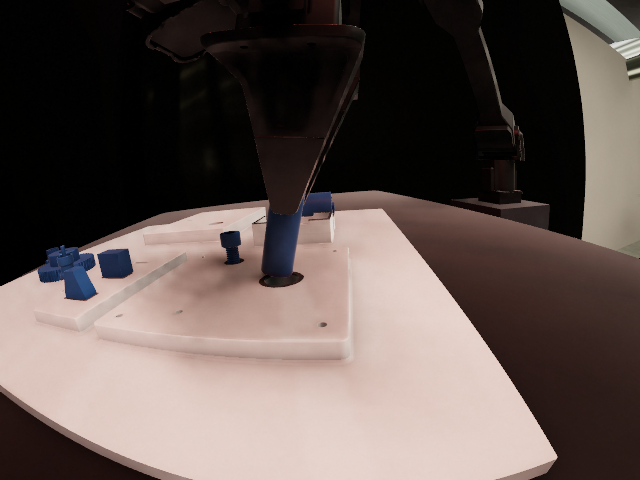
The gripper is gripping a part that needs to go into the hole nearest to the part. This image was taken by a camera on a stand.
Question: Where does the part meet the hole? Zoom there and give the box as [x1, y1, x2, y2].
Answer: [220, 190, 330, 300]
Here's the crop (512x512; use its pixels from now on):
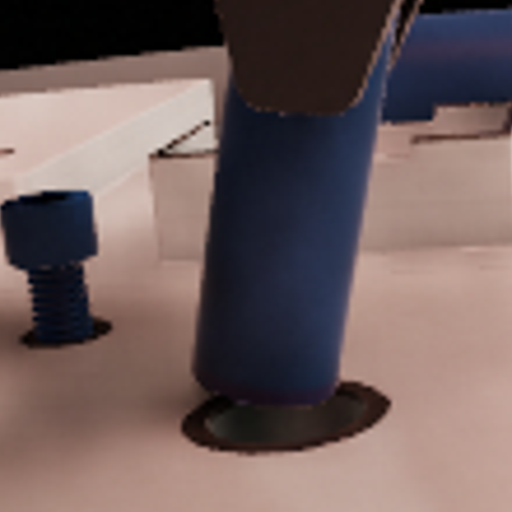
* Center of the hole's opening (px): [286, 413]
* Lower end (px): [263, 380]
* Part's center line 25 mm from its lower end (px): [295, 156]
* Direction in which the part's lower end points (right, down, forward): [-0.17, 0.95, 0.26]
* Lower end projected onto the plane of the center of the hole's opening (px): [266, 401]
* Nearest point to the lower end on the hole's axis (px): [283, 391]

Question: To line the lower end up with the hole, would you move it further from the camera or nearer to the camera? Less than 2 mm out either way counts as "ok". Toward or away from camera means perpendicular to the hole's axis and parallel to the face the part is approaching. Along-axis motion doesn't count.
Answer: Nearer

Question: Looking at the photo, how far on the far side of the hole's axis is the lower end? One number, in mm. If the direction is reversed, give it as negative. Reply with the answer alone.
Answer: 4

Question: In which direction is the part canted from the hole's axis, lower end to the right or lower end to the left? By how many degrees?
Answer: Left, 14°

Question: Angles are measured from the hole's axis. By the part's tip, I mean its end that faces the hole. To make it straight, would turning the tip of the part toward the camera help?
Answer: Yes

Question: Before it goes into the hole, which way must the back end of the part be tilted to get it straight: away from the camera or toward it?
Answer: The back end must be tilted 4° away from the camera.

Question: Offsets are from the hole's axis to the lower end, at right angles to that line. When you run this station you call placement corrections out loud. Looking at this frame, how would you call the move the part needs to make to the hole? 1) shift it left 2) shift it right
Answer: 2

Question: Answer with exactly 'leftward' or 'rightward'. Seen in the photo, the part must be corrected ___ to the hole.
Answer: rightward
